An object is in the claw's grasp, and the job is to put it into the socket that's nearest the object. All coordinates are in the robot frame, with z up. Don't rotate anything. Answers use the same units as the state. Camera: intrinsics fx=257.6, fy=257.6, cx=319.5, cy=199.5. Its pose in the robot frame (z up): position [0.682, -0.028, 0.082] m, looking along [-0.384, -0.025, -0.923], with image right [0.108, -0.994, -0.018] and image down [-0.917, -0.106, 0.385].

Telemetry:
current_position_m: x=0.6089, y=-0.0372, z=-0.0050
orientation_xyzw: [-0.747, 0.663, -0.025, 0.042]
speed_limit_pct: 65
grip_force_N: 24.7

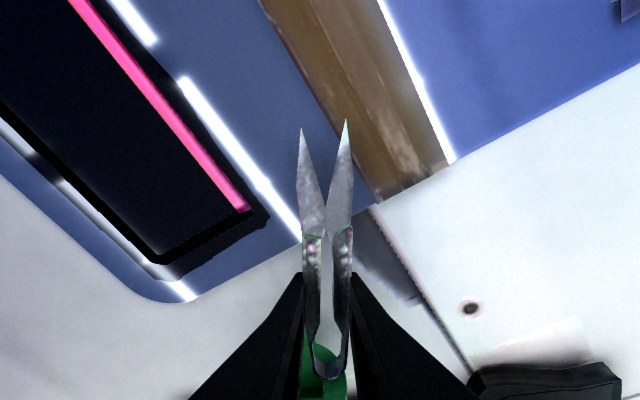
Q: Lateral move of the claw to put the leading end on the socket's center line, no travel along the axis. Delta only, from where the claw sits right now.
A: x=-0.0016, y=0.0136, z=0.0000
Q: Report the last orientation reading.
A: [-0.747, 0.663, -0.025, 0.042]
